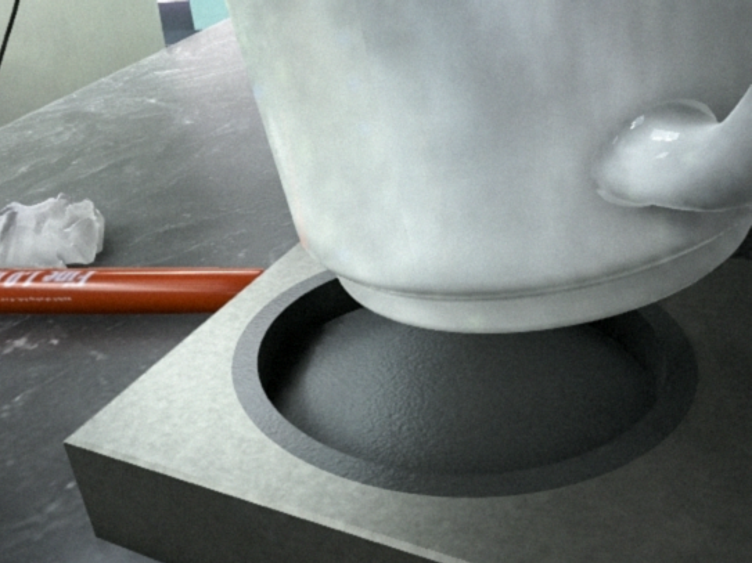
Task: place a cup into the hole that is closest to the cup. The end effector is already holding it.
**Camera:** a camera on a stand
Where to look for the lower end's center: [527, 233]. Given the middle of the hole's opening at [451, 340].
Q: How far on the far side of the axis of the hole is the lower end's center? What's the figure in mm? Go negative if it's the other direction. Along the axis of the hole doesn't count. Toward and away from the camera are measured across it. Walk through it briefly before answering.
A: Lower end at [527, 233], hole at [451, 340]
Gap along the axis ≈ 23.6 mm
Pushed straight in, it lands at [520, 347]
Its miss has a component of 4.9 px nearer to the camera
Scale that way ≈ 2.76 px/mm
Offset = 4.9 / 2.76 = 1.8 mm
Answer: -1.8

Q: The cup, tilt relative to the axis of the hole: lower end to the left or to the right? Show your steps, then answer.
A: Lower end at [527, 233]
30 mm back along its center line: [504, 57]
If it were straight, that would be at [537, 52]
The difference has a component of 33.2 px to the left
At about 6.79 px/mm, that's 33.2 / 6.79 = 4.9 mm
Its rear end leans asin(4.9 / 30) = 9° that way, so its lower end points to the right
Answer: Right

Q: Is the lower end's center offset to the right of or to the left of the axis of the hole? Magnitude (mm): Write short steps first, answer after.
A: Lower end at [527, 233], hole at [451, 340]
Gap along the axis ≈ 23.6 mm
Pushed straight in, it lands at [520, 347]
Its miss has a component of 69.7 px to the right
Scale that way ≈ 5.32 px/mm
Offset = 69.7 / 5.32 = 13.1 mm
Answer: 13.1 mm right

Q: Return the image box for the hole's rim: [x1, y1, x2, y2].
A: [257, 256, 666, 473]

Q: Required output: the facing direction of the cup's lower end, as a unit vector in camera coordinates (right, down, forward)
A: [0.26, 0.84, 0.48]

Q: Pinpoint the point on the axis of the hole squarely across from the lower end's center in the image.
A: [451, 229]
